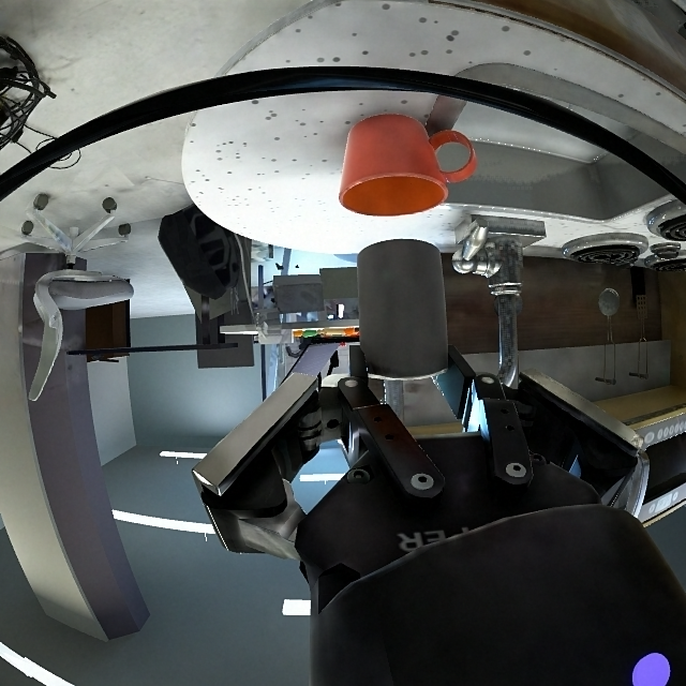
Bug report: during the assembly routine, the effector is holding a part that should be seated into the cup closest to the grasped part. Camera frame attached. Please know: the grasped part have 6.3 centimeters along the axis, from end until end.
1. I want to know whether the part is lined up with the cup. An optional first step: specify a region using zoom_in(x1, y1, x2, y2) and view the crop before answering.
zoom_in(230, 180, 530, 480)
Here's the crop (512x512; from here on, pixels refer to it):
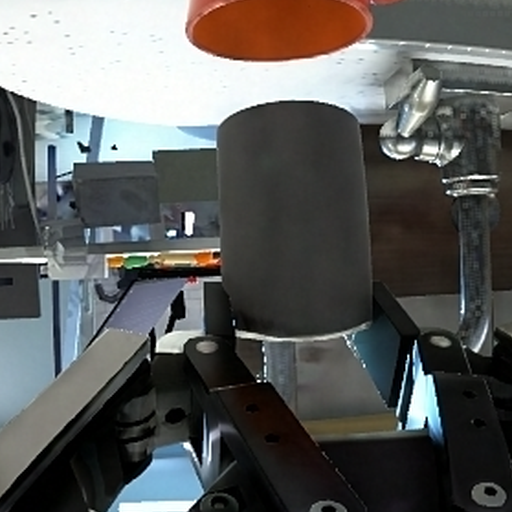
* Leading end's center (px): (287, 129)
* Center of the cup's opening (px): (279, 31)
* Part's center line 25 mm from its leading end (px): (293, 209)
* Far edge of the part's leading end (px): (289, 154)
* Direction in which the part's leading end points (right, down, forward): [-0.02, -0.99, 0.15]
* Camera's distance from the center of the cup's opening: 18.5 cm
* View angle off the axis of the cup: 67.2°
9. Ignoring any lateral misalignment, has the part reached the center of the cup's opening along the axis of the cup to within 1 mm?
No
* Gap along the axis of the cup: 32 mm
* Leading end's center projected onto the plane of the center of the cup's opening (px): (280, 32)
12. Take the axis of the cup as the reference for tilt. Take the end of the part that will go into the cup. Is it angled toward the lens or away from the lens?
Away from the lens
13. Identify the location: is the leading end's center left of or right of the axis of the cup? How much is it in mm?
0 mm
